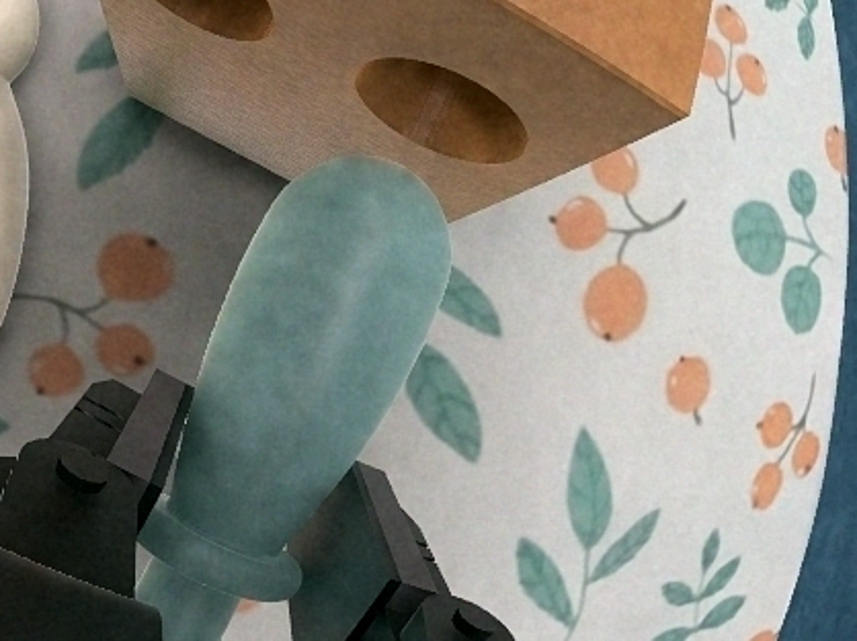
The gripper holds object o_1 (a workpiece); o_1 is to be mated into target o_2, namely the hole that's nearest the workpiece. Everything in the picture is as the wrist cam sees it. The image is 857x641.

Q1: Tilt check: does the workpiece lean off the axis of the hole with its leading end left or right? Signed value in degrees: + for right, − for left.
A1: -2

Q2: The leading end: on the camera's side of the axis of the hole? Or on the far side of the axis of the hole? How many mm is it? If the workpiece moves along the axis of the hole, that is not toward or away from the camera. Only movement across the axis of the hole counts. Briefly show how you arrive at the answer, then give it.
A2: Leading end at (392, 168), hole at (439, 115)
Gap along the axis ≈ 12.4 mm
Pushed straight in, it lands at (421, 106)
Its miss has a component of 0.5 px towards the camera
Scale that way ≈ 2.39 px/mm
Offset = 0.5 / 2.39 = 0.2 mm
=> 0.2 mm to the camera's side

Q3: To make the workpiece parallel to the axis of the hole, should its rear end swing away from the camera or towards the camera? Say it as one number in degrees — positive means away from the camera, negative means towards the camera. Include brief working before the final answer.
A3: If it were straight, the workpiece would be seen about 71° from end-on
It's seen about 67° from end-on
Its rear end leans 71 - 67 = 4° towards the camera, so its leading end points away from the camera
=> 4
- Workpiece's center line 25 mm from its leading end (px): (331, 305)
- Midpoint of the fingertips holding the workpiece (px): (240, 488)
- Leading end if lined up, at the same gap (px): (411, 177)
